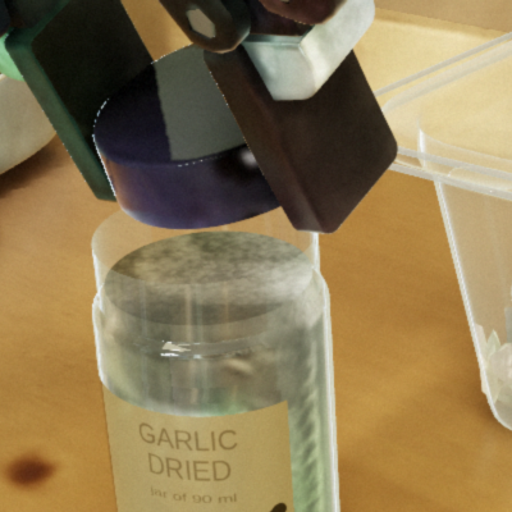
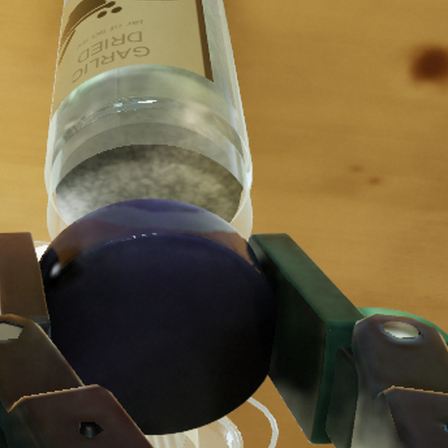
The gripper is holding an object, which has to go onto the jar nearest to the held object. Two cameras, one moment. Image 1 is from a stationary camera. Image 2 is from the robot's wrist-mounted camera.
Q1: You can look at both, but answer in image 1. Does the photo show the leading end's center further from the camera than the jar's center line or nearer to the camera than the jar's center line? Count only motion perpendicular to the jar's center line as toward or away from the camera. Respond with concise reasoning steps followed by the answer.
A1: Image 1: leading end at (236, 154), jar at (207, 275)
Image 2: leading end at (145, 300), jar at (146, 195)
Let g be the gap along the axis, d the offset away from image 1's camera, and s the offset to the right in image 1
s ≈ 6.7 mm
In image 1 it looks 20.5 mm out along the axis: 0.9 g + 0.45 d - 0.01 s = 20.5
In image 2 it looks -0.8 mm across the axis (right is positive): 0.6 d - 0.8 s = -0.8
Solving: g = 19.1 mm, d = 7.6 mm
Answer: further
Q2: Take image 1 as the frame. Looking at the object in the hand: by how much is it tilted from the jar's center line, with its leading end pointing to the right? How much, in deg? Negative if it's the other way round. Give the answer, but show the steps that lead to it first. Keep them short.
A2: Leading end at (236, 154)
10 mm back along its center line: (219, 106)
If it were straight, that would be at (232, 100)
The difference has a component of 13.5 px to the left
At about 5.89 px/mm, that's 13.5 / 5.89 = 2.3 mm
Its rear end leans asin(2.3 / 10) = 13° that way, so its leading end points to the right
Answer: 13
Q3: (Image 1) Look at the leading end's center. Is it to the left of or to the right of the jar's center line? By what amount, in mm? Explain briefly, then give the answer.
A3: Leading end at (236, 154), jar at (207, 275)
Gap along the axis ≈ 19.2 mm
Pushed straight on, it lands at (243, 253)
Its miss has a component of 38.0 px to the right
Scale that way ≈ 5.66 px/mm
Offset = 38.0 / 5.66 = 6.7 mm
Answer: right, 6.7 mm
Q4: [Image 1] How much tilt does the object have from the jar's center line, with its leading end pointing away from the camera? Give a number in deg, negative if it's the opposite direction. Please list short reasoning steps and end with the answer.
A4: If it were straight, the object would be seen about 68° from end-on
It's seen about 61° from end-on
Its rear end leans 68 - 61 = 7° nearer to the camera, so its leading end points further from the camera
Answer: 7
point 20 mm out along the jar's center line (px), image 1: (198, 170)
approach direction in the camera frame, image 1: [0.12, 0.88, 0.46]
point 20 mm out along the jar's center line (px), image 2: (148, 266)
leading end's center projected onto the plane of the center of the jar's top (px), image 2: (143, 231)
